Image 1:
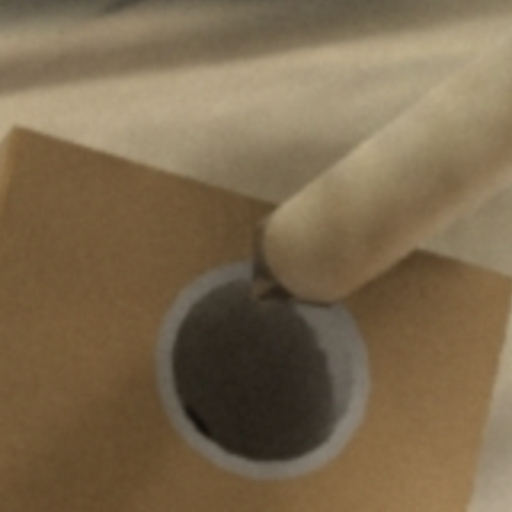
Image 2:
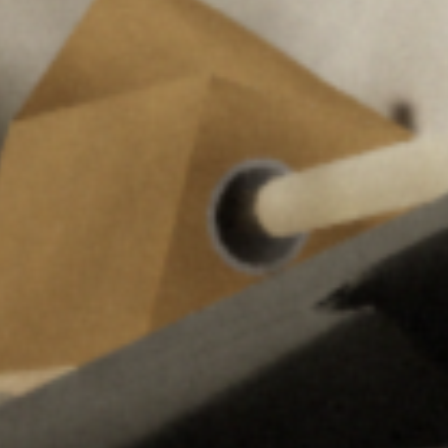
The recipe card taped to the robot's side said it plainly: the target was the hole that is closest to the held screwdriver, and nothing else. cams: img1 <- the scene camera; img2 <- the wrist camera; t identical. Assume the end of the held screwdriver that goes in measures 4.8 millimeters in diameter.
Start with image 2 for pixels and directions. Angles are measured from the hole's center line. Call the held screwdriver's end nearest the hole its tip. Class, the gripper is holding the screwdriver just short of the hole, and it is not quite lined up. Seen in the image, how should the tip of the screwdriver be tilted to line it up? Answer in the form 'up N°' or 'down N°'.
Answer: up 3°

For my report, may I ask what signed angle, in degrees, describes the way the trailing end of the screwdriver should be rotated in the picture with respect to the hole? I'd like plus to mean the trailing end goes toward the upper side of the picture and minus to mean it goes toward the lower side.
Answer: -3°

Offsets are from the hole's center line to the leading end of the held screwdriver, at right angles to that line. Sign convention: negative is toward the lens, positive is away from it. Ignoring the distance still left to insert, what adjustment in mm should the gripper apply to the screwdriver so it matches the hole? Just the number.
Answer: 3.4
